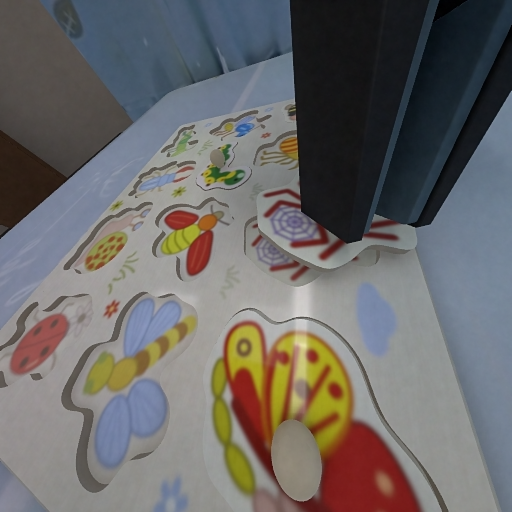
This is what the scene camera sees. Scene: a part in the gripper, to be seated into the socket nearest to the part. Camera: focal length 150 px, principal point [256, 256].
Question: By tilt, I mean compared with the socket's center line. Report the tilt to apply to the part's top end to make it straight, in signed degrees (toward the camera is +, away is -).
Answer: +3°
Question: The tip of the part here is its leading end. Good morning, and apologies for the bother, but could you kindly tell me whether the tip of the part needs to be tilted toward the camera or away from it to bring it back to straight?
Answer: Away
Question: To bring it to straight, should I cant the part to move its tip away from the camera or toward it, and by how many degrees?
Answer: Tip away from the camera, 3°
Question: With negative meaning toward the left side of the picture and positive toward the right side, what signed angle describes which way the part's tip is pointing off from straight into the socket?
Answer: -9°
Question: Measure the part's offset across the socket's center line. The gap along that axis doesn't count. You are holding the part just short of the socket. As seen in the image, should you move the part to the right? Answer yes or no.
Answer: No
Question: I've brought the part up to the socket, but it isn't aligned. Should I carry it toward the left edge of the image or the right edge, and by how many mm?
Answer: The left edge, 9.0 mm
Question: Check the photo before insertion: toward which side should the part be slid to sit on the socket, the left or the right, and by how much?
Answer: The left, 9.0 mm
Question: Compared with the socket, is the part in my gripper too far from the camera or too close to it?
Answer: It's too far from the camera.
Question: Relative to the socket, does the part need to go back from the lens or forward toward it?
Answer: Forward toward the lens, 4.3 mm.
